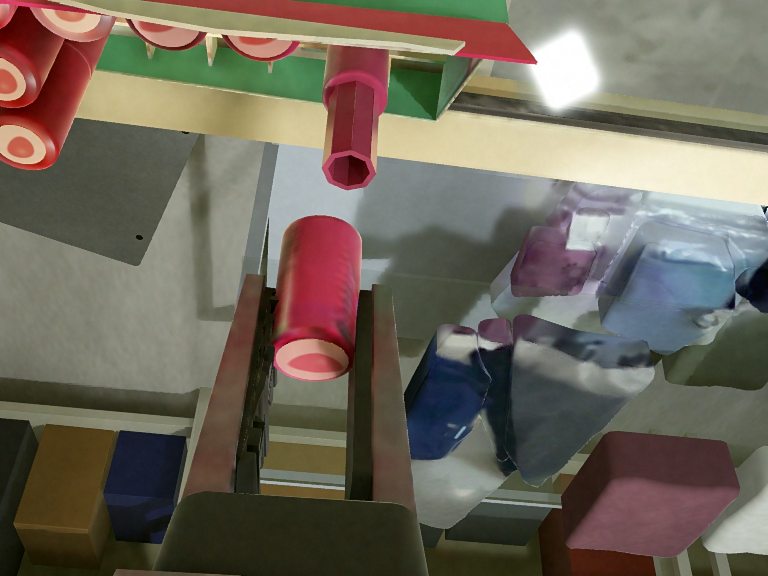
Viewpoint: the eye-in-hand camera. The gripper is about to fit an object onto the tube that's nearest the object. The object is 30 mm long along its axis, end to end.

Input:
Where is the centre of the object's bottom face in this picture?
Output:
(322, 241)
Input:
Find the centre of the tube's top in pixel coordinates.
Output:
(349, 170)
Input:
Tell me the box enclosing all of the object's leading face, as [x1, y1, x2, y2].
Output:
[282, 213, 362, 266]
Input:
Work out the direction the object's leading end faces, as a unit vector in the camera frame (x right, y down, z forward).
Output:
[0.02, -0.78, 0.62]
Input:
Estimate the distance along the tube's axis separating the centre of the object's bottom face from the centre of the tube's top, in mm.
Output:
27.0
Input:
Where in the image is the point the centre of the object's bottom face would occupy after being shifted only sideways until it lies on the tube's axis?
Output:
(342, 255)
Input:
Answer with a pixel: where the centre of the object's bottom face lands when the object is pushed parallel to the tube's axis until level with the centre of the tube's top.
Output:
(330, 156)
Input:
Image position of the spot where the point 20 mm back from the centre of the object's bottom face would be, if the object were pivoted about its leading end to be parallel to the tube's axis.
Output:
(314, 316)
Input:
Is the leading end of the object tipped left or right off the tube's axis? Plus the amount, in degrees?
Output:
0.7° left
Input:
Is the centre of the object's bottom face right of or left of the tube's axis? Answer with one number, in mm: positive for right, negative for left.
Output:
-4.6
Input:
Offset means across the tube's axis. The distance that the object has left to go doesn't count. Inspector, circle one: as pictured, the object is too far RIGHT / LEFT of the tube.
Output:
Left
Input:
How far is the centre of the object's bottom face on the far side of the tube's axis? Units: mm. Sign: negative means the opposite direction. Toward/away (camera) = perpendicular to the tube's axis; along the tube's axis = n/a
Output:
-4.0
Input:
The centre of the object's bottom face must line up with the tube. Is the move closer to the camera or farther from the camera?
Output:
Farther
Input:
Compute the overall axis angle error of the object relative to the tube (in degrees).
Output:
1.1
